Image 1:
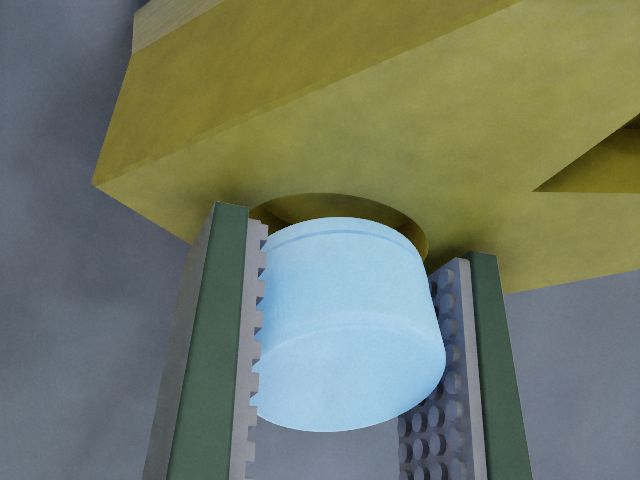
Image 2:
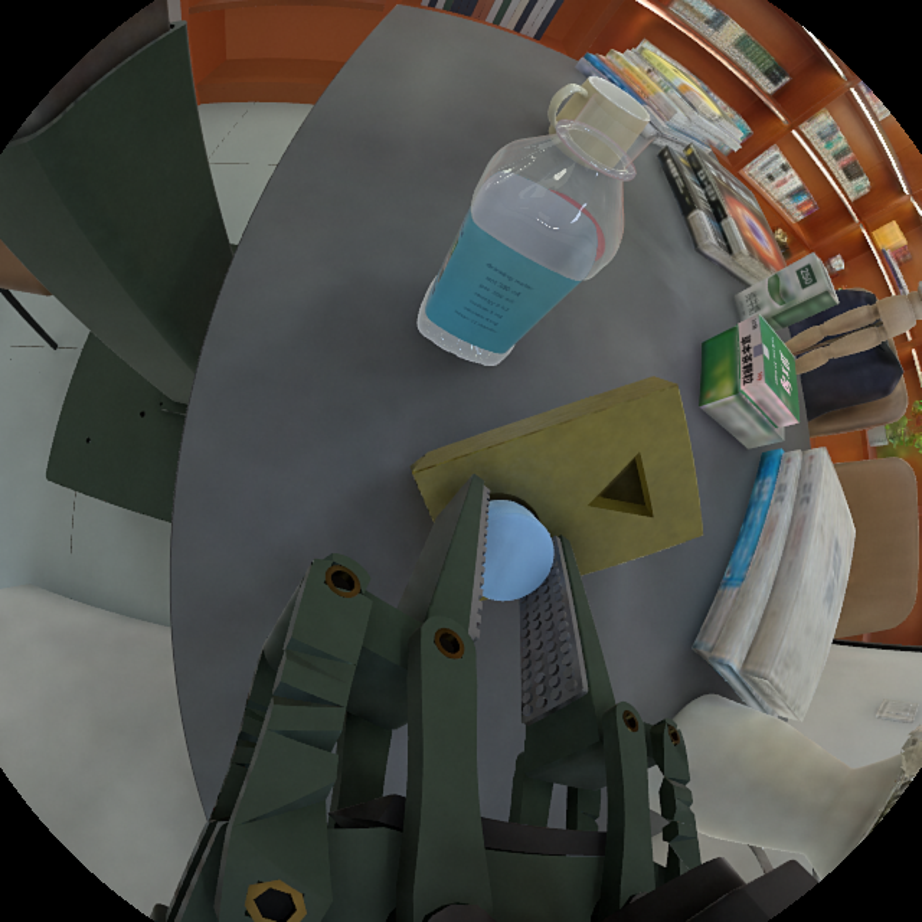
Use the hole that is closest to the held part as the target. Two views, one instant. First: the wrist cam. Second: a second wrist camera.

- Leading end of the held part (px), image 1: x=328, y=284
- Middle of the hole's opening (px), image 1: x=332, y=245
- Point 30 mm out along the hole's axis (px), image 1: x=314, y=421
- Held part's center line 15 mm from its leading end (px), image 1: x=339, y=360
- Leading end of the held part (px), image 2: x=498, y=541
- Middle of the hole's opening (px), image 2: x=499, y=531
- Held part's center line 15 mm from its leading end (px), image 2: x=507, y=555
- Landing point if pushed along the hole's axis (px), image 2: x=499, y=531
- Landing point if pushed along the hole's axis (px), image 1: x=332, y=245
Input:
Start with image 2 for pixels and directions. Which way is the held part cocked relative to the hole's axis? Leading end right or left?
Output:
Left
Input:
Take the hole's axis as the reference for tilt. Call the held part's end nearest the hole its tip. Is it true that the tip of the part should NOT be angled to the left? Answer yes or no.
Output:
yes
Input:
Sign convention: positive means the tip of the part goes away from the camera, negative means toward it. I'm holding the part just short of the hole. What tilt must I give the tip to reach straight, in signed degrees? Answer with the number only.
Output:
-13
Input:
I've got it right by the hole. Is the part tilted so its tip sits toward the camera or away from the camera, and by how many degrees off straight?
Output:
Tip away from the camera, 13°
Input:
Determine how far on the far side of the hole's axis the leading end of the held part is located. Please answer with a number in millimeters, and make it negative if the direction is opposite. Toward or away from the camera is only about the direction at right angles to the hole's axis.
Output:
0.0
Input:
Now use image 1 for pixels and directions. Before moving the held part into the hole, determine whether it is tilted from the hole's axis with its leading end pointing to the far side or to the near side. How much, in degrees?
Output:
Far side, 15°
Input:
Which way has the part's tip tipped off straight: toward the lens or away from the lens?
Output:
Away from the lens, by 15°.
